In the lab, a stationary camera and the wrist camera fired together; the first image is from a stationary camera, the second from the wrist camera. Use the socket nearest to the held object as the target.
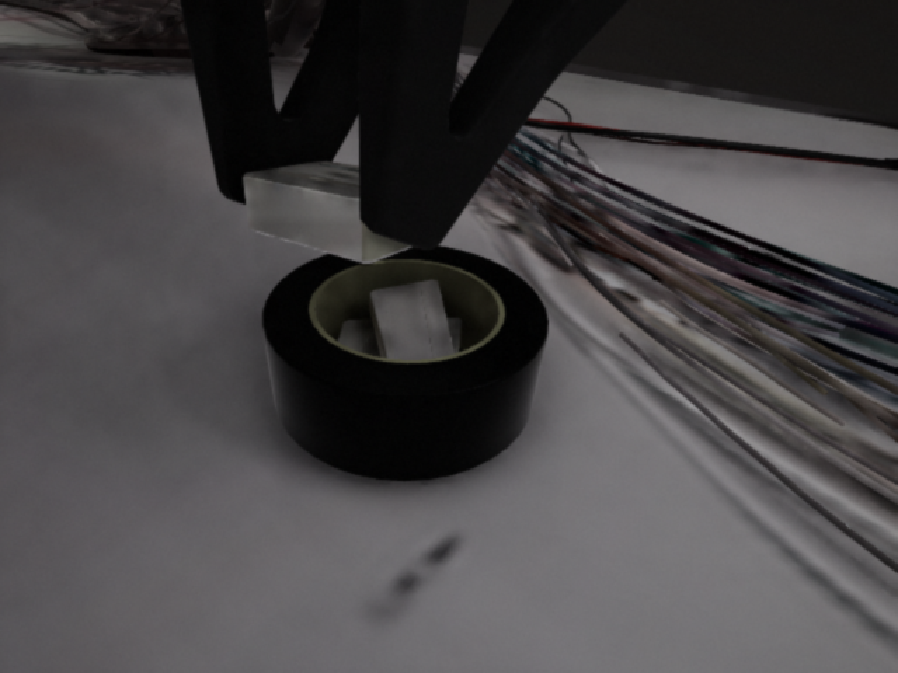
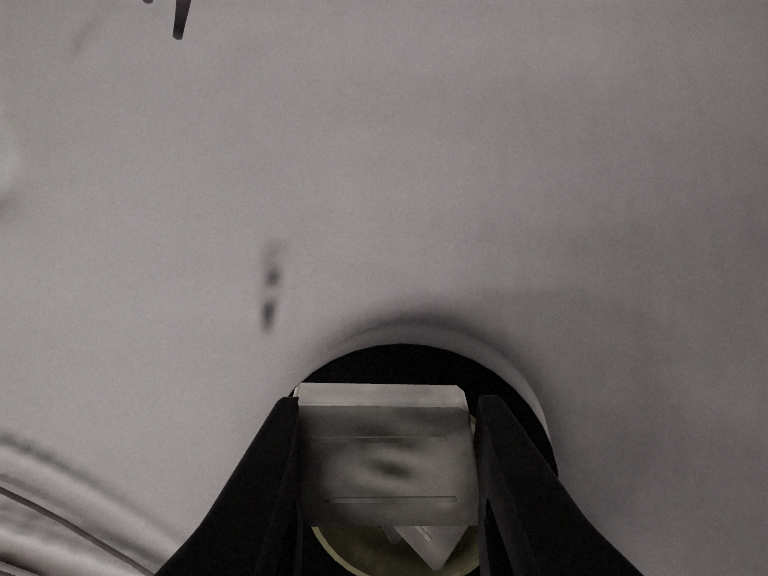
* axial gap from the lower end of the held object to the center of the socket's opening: 22.0 mm
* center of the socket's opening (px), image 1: (408, 303)
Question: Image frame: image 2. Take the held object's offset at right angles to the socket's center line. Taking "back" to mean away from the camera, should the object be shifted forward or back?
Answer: back
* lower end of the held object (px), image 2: (389, 440)
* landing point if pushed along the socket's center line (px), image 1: (349, 345)
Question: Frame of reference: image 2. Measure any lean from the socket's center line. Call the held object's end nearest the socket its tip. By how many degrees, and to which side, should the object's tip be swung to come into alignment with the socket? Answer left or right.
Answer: 8 degrees, right
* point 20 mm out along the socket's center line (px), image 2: (395, 542)
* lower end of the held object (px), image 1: (343, 232)
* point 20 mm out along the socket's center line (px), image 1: (410, 210)
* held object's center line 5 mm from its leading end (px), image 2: (389, 455)
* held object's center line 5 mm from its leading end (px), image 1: (341, 199)
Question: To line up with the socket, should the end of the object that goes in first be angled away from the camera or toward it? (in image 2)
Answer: away
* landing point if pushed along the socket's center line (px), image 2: (401, 399)
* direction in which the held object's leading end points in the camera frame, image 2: [-0.01, -0.29, 0.96]
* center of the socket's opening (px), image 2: (405, 492)
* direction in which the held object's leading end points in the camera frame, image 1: [-0.04, 0.90, 0.43]
